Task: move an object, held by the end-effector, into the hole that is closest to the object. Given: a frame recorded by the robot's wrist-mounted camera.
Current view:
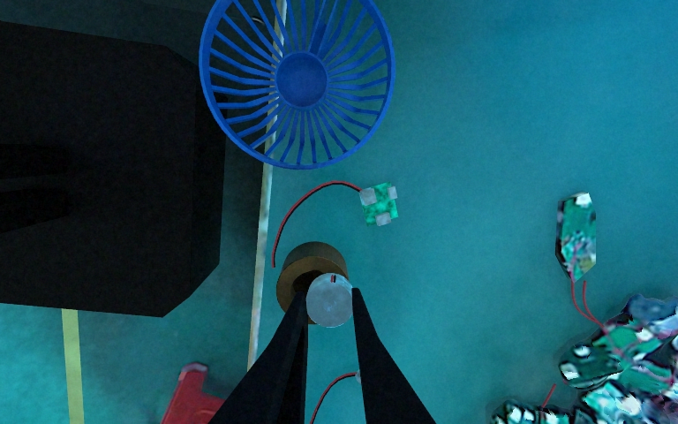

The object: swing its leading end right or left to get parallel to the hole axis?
left

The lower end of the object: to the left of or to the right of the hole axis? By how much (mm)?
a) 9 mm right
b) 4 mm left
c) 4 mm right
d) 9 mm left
a

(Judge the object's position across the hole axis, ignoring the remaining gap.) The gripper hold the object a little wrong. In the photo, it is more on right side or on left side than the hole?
Right side

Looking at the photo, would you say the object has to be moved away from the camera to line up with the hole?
Yes

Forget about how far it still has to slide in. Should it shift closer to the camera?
No

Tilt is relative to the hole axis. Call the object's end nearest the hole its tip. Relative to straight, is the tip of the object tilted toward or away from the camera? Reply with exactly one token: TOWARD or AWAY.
AWAY

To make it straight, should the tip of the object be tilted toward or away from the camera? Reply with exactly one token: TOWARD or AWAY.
TOWARD

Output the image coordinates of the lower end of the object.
[330, 295]

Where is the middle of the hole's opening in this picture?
[313, 291]

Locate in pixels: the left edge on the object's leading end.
[307, 294]

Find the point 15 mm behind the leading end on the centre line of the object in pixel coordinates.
[329, 307]

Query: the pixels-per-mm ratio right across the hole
1.9

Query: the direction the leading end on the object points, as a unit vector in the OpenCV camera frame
[0.02, -0.12, 0.99]

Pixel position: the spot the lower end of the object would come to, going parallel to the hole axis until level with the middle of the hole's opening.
[330, 289]
